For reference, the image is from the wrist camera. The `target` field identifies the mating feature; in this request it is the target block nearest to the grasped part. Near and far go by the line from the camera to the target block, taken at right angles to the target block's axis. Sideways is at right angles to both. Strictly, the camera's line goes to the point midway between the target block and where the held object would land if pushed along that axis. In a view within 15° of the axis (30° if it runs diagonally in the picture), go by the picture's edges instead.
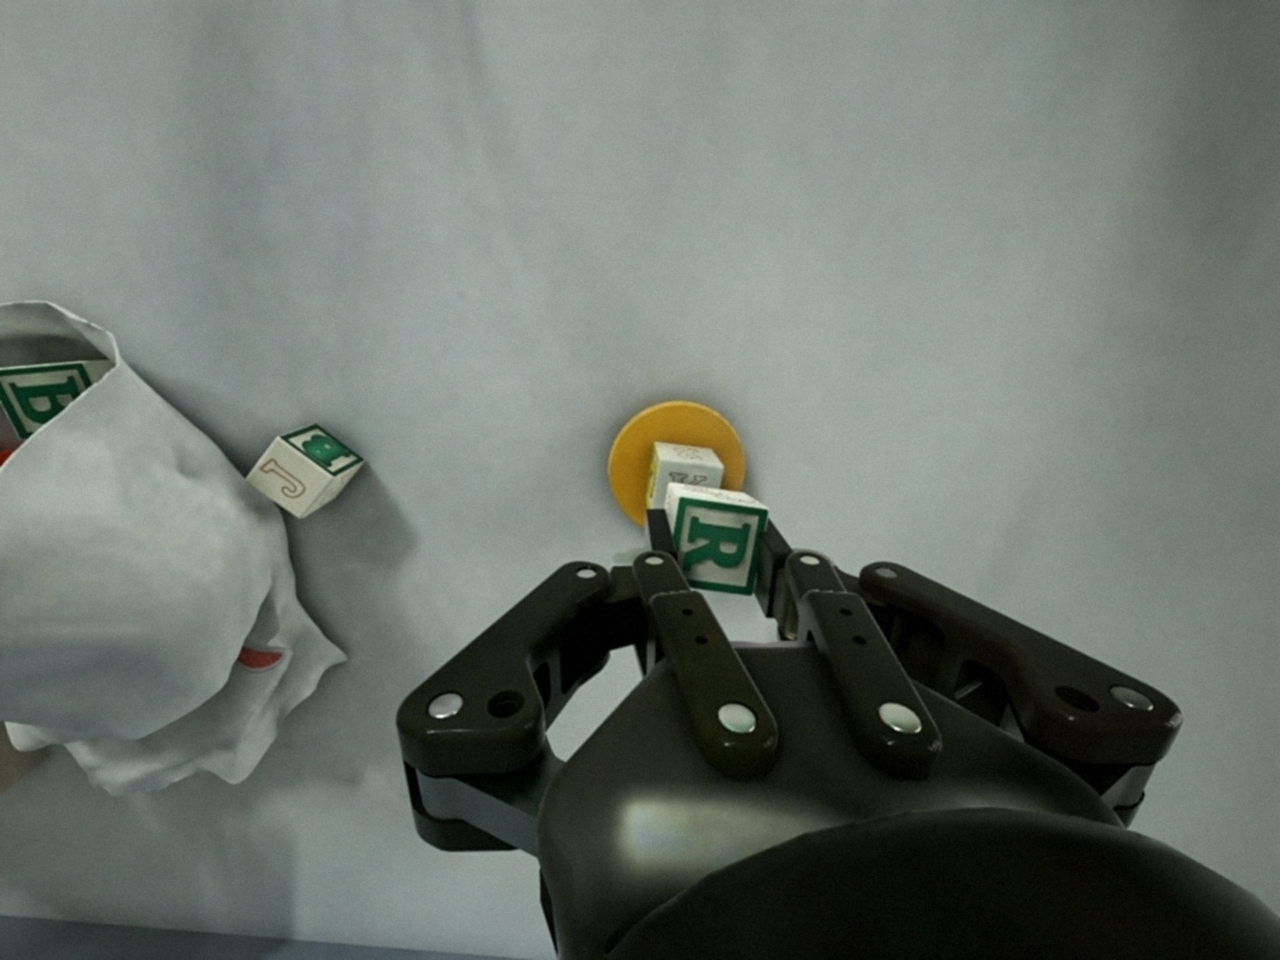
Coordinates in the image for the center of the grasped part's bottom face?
x=700, y=525
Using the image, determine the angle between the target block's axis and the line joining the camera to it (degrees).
22.4
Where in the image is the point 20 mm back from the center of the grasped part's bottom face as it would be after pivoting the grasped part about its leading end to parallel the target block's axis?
x=710, y=549
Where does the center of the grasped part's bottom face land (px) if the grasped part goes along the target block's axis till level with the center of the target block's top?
x=687, y=493
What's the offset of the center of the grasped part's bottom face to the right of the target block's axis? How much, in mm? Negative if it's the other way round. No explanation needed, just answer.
0.4
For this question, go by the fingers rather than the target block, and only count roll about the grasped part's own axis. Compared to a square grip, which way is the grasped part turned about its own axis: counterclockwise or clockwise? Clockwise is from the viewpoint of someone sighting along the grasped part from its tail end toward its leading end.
clockwise
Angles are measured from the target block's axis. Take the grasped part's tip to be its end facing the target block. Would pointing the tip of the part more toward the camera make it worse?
No
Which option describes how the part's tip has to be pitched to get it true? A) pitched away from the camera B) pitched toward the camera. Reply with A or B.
B
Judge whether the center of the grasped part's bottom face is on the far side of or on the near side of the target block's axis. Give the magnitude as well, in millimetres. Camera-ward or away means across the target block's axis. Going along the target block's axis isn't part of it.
0.1 mm to the near side
